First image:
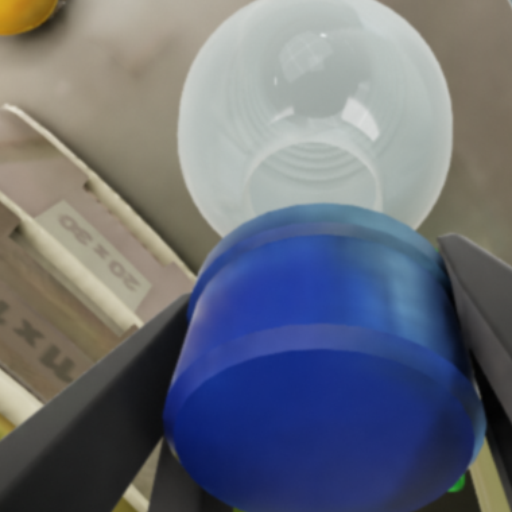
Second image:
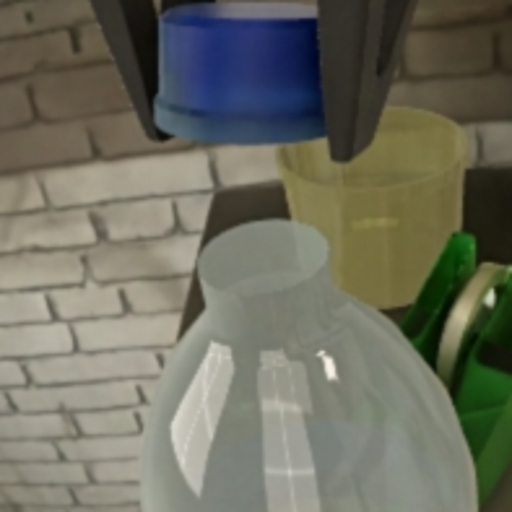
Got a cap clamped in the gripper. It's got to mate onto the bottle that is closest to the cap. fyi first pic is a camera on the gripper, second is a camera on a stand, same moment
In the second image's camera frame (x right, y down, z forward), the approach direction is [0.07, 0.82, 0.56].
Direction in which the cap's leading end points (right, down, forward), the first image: [0.03, -0.54, 0.84]
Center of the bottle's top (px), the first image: (312, 212)
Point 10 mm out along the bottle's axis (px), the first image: (311, 233)
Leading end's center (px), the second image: (251, 118)

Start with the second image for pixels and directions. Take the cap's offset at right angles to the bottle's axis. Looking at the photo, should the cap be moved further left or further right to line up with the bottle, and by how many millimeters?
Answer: Further left, 2 mm

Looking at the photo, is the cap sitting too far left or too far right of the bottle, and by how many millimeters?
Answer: Too far right, 2 mm
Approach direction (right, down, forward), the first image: [0.02, -0.35, 0.94]

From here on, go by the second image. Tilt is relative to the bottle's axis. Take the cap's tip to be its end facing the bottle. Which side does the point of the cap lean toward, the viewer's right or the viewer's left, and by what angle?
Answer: The viewer's left, 9°

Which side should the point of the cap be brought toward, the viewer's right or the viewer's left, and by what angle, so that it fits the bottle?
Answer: The viewer's right, 9°
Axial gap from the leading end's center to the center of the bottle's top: 26 mm
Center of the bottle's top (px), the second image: (262, 254)
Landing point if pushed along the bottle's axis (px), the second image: (271, 239)
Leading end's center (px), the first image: (323, 314)

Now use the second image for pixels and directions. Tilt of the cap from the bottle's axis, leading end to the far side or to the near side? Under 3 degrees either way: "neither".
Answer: Near side

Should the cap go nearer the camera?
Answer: Yes

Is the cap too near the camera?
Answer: No
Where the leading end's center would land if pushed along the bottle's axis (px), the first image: (322, 237)
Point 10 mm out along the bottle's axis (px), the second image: (254, 210)

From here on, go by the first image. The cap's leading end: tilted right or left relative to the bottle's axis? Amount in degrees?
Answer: 1 degree right

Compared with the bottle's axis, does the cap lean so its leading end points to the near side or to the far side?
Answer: Near side

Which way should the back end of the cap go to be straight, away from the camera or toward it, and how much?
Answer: Toward the camera, 12 degrees.
